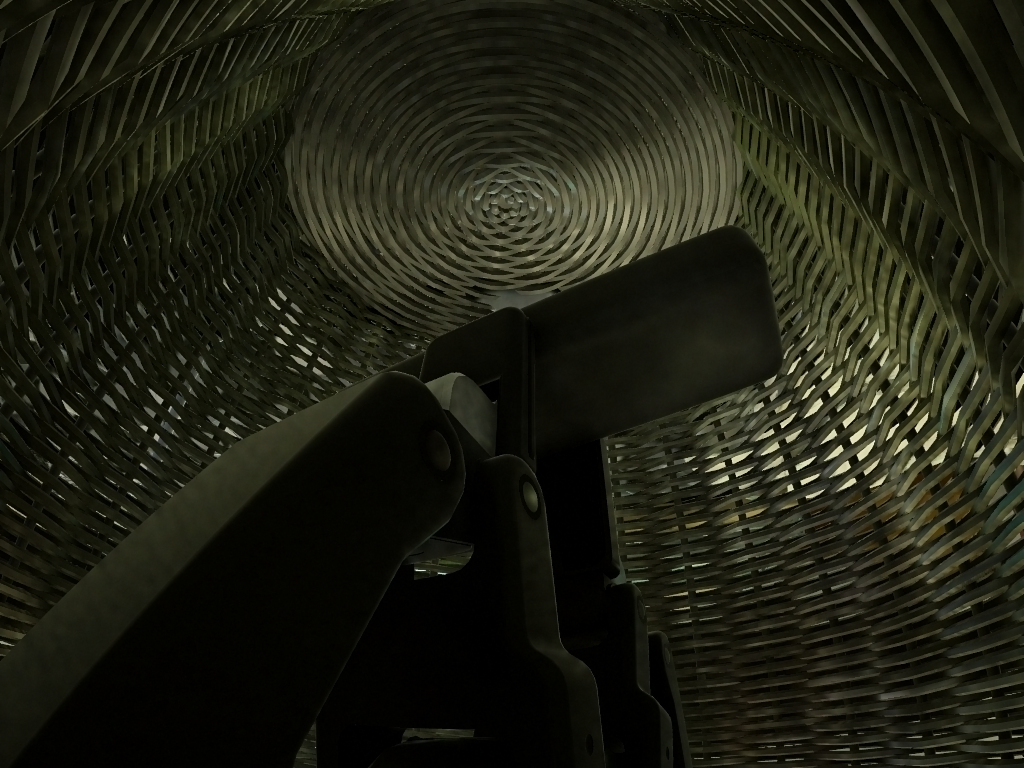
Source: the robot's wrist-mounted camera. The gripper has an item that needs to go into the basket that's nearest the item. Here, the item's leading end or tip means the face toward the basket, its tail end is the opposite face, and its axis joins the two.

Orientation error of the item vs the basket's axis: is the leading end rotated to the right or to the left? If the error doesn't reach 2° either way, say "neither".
neither
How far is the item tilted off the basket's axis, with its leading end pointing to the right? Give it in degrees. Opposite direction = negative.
-1.6
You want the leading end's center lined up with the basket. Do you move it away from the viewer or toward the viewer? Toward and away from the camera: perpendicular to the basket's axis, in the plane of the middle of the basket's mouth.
Away
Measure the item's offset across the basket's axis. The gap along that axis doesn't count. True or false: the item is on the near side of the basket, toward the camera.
True
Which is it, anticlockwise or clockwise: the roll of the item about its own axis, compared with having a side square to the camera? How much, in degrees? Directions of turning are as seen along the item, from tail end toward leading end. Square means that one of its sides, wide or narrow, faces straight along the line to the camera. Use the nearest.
Anticlockwise, 23.1°
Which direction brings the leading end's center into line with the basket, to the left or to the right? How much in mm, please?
Left, 14.1 mm
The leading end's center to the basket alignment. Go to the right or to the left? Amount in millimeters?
Left, 14.1 mm
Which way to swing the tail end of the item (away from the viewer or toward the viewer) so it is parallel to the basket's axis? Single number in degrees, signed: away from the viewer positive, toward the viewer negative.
9.5
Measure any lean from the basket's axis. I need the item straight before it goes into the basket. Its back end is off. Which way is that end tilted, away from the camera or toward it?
Toward the camera.
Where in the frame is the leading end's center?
(543, 358)
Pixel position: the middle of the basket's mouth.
(487, 378)
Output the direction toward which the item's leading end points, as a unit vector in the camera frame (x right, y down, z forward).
[-0.01, -0.73, 0.69]
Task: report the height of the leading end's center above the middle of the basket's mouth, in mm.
9.5 mm
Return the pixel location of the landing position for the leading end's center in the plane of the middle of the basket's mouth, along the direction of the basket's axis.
(542, 327)
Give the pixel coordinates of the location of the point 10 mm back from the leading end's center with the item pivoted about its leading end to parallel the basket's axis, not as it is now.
(544, 395)
